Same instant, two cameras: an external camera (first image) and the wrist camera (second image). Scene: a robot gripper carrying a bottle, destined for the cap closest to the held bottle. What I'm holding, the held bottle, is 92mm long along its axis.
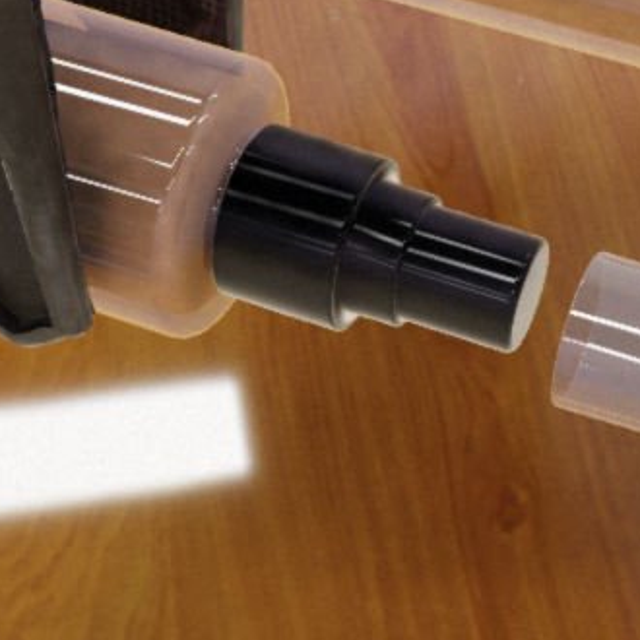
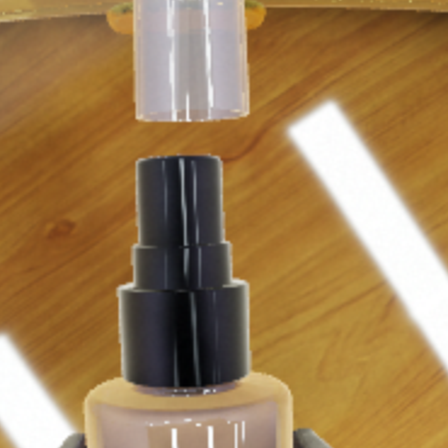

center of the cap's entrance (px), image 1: (578, 328)
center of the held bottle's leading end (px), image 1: (530, 297)
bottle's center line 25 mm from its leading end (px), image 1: (342, 237)
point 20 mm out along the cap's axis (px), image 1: (424, 281)
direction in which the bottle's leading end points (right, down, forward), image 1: [0.93, 0.30, -0.21]
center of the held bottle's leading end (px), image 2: (178, 158)
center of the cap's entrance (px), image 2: (192, 115)
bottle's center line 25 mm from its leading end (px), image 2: (183, 303)
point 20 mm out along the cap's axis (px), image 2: (196, 232)
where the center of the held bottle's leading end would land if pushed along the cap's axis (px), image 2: (176, 116)
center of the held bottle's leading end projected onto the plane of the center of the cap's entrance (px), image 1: (585, 313)
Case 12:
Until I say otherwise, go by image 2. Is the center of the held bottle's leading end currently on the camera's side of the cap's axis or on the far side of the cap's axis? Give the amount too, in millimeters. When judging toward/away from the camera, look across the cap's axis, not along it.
0 mm
